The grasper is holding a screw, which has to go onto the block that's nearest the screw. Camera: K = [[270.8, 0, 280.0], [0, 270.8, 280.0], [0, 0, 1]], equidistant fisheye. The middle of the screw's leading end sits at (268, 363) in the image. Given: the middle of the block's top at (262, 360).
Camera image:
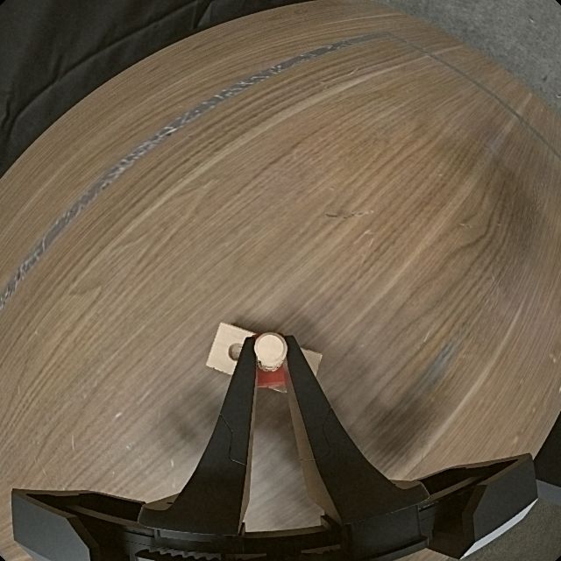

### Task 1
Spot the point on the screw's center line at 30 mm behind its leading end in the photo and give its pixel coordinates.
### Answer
(270, 349)

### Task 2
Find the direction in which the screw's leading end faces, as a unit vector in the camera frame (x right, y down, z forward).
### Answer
[-0.07, 0.46, 0.88]

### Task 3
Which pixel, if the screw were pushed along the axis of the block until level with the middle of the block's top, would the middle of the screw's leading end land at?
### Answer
(270, 362)

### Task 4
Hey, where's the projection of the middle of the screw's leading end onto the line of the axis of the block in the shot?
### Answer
(260, 360)

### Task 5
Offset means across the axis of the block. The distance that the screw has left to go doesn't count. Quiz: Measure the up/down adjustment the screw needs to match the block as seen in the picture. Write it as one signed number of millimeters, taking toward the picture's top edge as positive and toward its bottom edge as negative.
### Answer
+1 mm

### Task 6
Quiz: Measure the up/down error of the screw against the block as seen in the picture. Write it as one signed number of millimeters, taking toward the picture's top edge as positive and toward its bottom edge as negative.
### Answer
-1 mm

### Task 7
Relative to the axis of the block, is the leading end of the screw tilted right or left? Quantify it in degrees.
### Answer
left, 6°

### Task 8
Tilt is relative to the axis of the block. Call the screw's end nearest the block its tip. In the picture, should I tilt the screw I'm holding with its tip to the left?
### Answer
No

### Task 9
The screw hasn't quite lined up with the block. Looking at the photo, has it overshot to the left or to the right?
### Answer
It has overshot to the right.

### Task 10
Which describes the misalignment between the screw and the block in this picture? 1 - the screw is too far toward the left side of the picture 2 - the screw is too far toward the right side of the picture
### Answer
2

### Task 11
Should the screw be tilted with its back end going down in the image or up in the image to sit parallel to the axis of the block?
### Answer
down
